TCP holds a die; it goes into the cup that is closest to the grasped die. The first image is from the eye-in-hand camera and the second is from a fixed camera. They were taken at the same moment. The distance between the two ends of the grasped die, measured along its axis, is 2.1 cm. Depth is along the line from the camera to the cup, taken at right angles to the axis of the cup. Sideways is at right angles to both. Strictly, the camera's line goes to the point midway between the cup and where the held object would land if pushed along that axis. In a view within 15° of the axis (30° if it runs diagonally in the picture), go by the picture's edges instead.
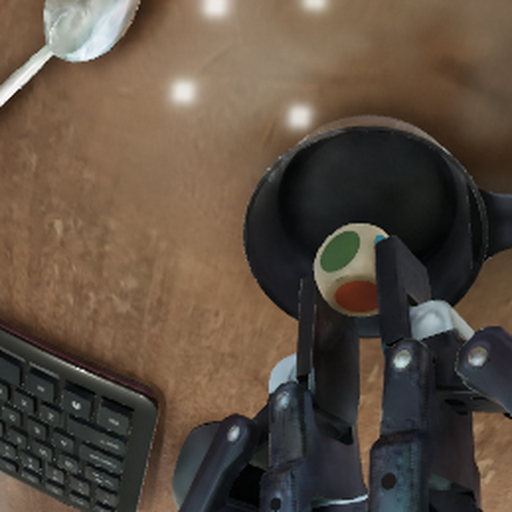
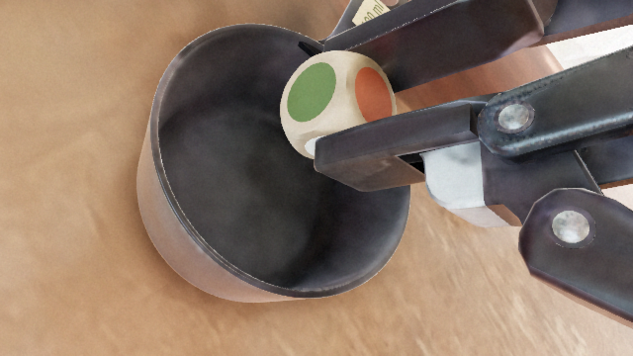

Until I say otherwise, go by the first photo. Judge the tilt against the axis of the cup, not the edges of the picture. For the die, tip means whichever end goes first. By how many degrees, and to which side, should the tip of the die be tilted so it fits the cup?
2° to the right

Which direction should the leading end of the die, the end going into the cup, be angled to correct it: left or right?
right

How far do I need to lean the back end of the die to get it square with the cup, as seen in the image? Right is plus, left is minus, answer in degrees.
-2°

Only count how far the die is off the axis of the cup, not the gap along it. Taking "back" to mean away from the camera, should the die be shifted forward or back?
back

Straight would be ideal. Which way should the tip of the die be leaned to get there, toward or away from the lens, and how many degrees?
Away from the lens, 18°

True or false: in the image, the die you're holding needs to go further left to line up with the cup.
False

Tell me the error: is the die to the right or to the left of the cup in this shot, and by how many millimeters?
To the left, 2 millimeters
